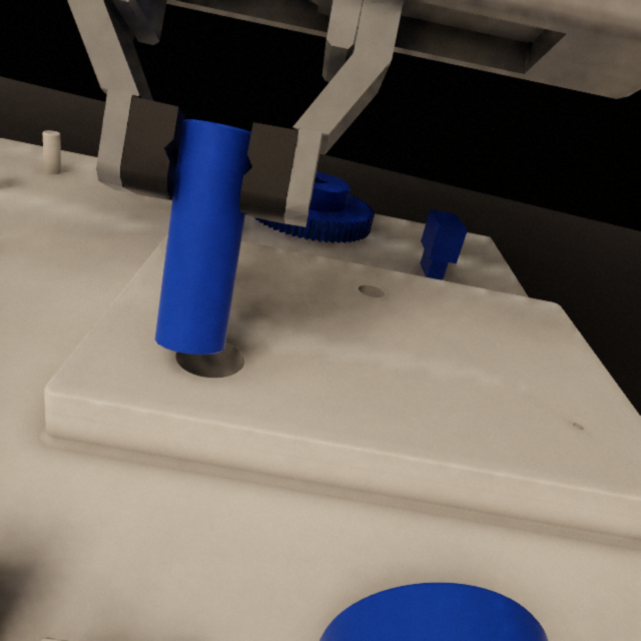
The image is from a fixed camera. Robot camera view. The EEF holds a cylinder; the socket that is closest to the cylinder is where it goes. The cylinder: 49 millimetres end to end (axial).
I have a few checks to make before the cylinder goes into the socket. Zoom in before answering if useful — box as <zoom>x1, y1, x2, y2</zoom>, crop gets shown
<zoom>0, 70, 380, 450</zoom>
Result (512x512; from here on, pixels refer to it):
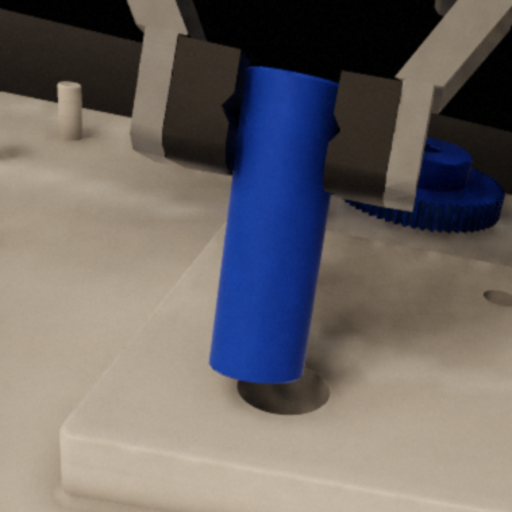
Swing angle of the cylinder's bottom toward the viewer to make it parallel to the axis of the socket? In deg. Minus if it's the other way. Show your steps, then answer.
If it were straight, the cylinder would be seen about 58° from end-on
It's seen about 74° from end-on
Its tail end leans 74 - 58 = 16° away from the viewer, so its bottom points toward the viewer
So: -16
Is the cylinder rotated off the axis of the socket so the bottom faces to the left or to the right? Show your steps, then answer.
Bottom at (256, 370)
30 mm back along its center line: (280, 197)
If it were straight, that would be at (272, 207)
The difference has a component of 6.0 px to the right
At about 6.4 px/mm, that's 6.0 / 6.4 = 0.9 mm
Its tail end leans asin(0.9 / 30) = 2° that way, so its bottom points to the left
So: Left
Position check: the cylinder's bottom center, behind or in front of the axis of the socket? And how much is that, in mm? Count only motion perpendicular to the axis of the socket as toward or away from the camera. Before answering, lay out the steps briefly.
Bottom at (256, 370), socket at (284, 387)
Gap along the axis ≈ 7.1 mm
Pushed straight in, it lands at (252, 404)
Its miss has a component of 19.2 px toward the viewer
Scale that way ≈ 3.11 px/mm
Offset = 19.2 / 3.11 = 6.2 mm
So: In front, 6.2 mm
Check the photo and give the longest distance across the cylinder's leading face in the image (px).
95 px
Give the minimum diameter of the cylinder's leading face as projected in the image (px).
26 px
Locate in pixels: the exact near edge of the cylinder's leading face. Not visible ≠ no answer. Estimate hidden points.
(254, 383)
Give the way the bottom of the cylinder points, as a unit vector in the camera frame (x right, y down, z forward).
[-0.18, 0.96, 0.20]
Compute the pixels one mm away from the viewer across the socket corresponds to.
3.0
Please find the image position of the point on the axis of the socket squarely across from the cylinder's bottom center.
(288, 355)
